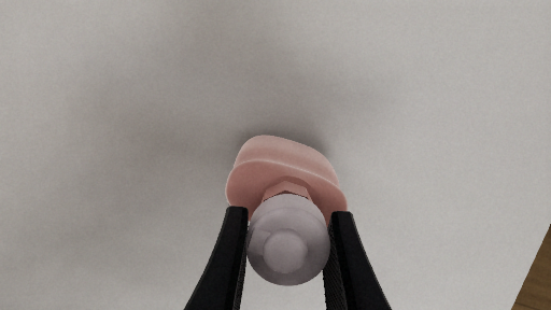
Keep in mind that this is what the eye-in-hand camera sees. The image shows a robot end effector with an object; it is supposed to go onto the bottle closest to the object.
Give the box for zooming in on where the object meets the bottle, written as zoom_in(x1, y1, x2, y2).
zoom_in(230, 160, 360, 290)
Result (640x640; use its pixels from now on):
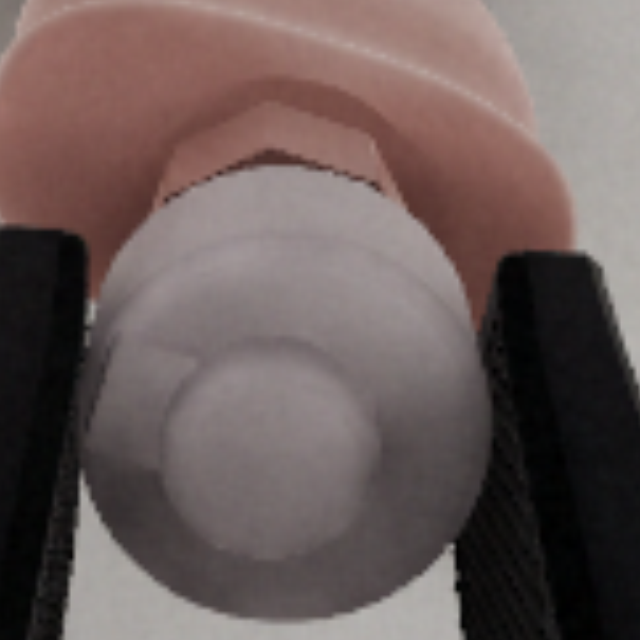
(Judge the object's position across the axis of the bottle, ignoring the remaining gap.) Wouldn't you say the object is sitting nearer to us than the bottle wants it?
No
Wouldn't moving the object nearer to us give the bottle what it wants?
Yes
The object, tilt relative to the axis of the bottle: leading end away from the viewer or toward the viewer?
Toward
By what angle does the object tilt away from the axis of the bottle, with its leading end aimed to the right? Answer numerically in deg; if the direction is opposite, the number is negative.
0
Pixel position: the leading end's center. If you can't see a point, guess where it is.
(281, 343)
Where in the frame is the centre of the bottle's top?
(280, 294)
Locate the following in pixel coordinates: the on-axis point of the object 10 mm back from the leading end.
(283, 406)
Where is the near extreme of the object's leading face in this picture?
(278, 160)
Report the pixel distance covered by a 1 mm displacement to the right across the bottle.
14.9
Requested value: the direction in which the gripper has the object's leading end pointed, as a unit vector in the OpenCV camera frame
[0.02, -0.22, 0.98]
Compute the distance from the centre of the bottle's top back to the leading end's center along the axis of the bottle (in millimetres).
1.0 mm
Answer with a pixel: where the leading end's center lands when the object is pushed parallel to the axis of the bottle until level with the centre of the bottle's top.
(281, 338)
